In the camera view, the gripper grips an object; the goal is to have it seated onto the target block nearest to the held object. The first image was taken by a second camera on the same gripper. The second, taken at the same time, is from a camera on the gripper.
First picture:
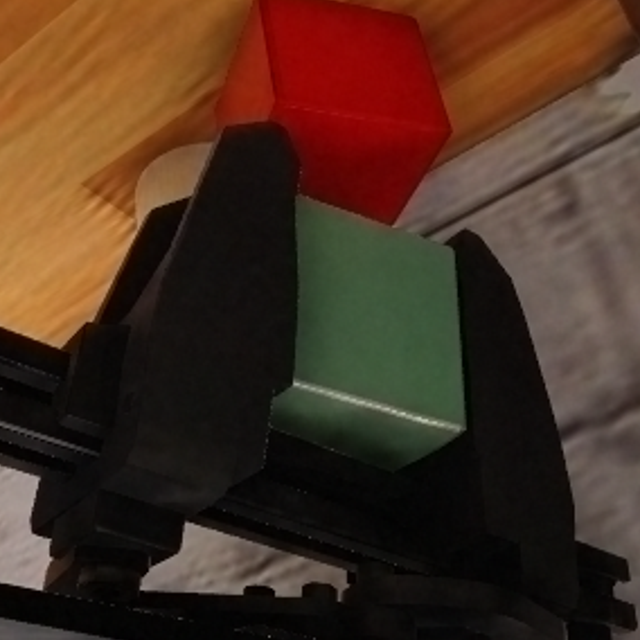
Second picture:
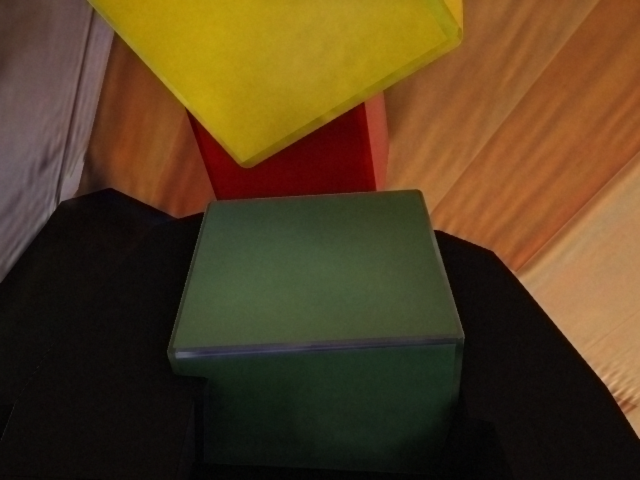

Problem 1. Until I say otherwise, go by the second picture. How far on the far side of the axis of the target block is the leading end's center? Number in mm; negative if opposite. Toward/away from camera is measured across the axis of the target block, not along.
0
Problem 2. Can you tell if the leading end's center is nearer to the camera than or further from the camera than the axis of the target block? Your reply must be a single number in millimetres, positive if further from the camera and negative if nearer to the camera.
0
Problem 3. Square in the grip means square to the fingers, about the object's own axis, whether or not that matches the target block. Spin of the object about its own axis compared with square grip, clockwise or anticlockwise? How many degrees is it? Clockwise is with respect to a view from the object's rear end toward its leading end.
10° anticlockwise
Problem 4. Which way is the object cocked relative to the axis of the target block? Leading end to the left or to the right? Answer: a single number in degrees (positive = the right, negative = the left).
-7
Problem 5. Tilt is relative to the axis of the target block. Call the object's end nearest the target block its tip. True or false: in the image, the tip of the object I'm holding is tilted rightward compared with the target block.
False
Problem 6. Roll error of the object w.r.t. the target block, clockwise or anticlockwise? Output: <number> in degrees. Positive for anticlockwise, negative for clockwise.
-6
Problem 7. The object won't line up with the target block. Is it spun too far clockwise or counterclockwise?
It's spun 6° too far clockwise.
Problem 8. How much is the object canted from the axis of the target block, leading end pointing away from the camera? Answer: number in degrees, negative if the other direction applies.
+7
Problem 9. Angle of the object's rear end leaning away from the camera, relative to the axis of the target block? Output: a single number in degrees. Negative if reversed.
-7
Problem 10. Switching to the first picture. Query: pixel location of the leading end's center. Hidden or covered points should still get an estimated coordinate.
(314,271)
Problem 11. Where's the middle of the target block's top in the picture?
(336,183)
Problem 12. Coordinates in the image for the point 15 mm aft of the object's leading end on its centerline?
(310,359)
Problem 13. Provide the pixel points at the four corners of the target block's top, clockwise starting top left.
(278,102), (457,132), (382,248), (225,229)
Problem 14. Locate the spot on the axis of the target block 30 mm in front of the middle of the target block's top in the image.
(367,333)
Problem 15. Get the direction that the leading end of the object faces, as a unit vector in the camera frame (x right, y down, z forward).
[0.07, -0.83, 0.56]
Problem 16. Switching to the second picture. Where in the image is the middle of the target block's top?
(286,171)
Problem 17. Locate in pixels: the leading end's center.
(320,277)
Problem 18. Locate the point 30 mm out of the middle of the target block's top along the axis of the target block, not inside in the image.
(246,295)
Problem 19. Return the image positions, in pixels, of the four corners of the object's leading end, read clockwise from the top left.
(206,199), (423,186), (417,342), (236,351)
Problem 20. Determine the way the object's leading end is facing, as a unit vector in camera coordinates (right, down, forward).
[-0.01, -0.58, 0.81]
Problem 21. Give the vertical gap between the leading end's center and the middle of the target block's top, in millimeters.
23
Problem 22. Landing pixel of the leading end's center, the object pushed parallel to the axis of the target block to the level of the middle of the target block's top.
(339,187)
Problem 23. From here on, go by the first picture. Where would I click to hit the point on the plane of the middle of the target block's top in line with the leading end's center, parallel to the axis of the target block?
(294,158)
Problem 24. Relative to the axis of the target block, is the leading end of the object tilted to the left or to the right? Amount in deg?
10° right
